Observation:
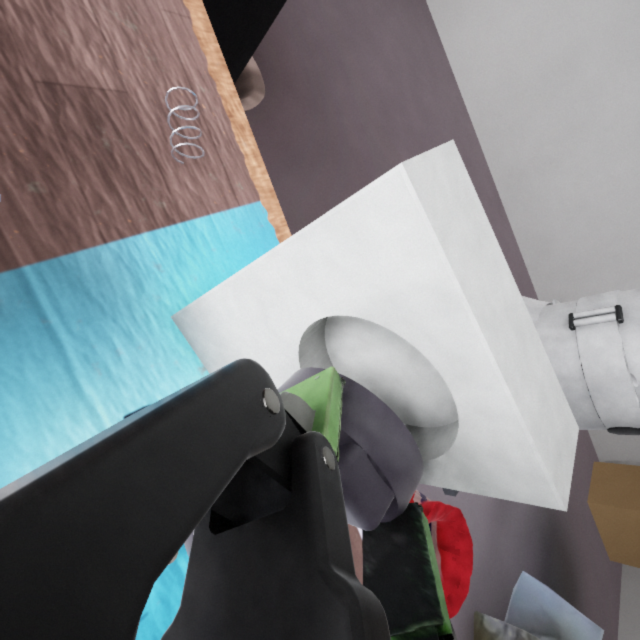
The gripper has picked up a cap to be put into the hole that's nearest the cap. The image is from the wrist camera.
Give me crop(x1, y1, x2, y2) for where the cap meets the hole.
crop(170, 240, 540, 610)
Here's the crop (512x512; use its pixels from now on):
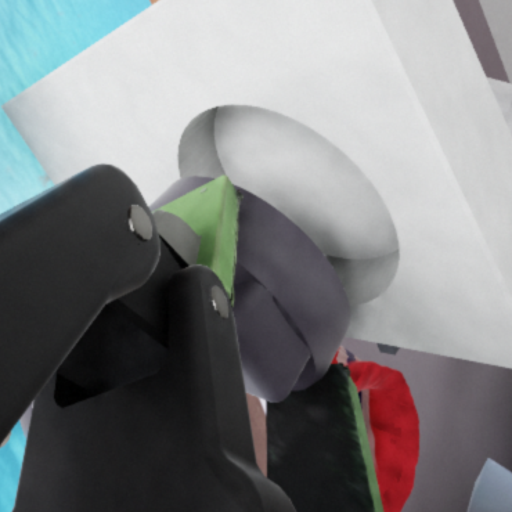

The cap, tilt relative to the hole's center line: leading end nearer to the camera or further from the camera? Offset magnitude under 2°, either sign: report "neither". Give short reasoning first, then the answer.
If it were straight, the cap would be seen about 60° from end-on
It's seen about 63° from end-on
Its rear end leans 63 - 60 = 3° further from the camera, so its leading end points nearer to the camera
Answer: nearer

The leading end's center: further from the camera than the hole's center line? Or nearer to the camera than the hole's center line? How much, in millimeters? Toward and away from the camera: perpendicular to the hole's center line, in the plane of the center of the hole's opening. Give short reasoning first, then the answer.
Leading end at x=247, y=261, hole at x=273, y=211
Gap along the axis ≈ 3.1 mm
Pushed straight in, it lands at x=253, y=254
Its miss has a component of 44.8 px further from the camera
Scale that way ≈ 2.04 px/mm
Offset = 44.8 / 2.04 = 22.0 mm
Answer: 22.0 mm further

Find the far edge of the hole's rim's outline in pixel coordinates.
x=236, y=260

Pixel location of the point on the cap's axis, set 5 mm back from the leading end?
x=238, y=274

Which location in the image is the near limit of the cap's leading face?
x=286, y=214

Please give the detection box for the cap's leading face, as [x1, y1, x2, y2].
[165, 175, 352, 342]

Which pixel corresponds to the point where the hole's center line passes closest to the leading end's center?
x=266, y=219
